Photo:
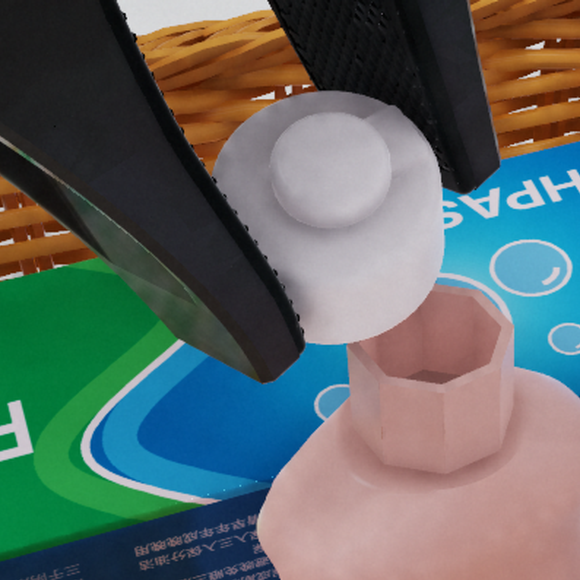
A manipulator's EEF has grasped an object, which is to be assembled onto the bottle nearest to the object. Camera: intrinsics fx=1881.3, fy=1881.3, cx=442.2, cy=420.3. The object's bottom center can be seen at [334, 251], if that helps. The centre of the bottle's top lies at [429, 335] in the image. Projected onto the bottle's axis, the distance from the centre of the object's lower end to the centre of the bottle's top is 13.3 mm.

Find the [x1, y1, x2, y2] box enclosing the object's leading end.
[224, 158, 444, 348]

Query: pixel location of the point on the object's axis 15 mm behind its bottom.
[323, 180]

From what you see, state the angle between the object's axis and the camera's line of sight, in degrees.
31°

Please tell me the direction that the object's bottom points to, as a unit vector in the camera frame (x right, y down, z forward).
[0.03, 0.43, 0.90]

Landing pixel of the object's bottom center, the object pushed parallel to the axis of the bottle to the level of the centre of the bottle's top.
[341, 336]

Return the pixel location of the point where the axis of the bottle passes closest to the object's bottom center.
[426, 249]

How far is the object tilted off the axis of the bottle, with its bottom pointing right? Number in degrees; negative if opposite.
2

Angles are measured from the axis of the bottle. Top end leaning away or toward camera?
toward
